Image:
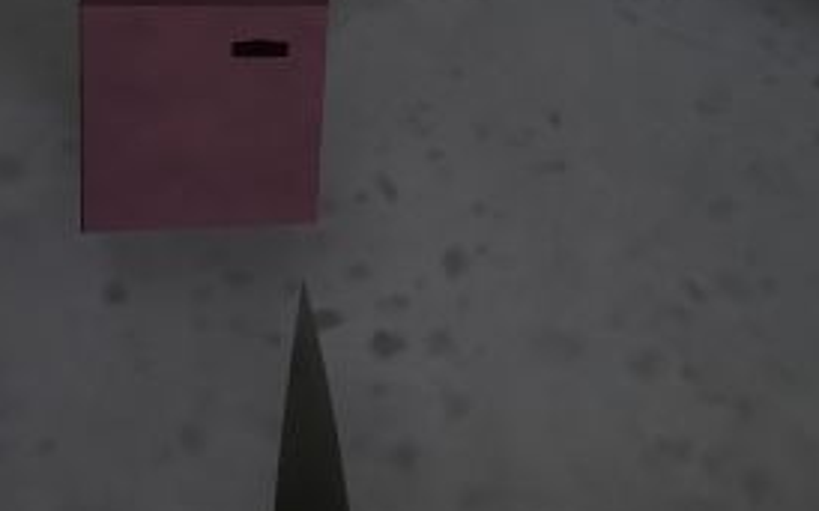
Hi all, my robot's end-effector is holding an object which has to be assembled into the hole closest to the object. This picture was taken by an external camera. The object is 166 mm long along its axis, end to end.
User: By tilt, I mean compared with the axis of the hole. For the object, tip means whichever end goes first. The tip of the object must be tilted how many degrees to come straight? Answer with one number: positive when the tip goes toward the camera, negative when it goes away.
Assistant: -3.2°
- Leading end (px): (303, 283)
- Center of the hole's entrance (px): (259, 48)
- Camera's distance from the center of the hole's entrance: 17.5 cm
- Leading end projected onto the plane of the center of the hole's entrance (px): (292, 76)
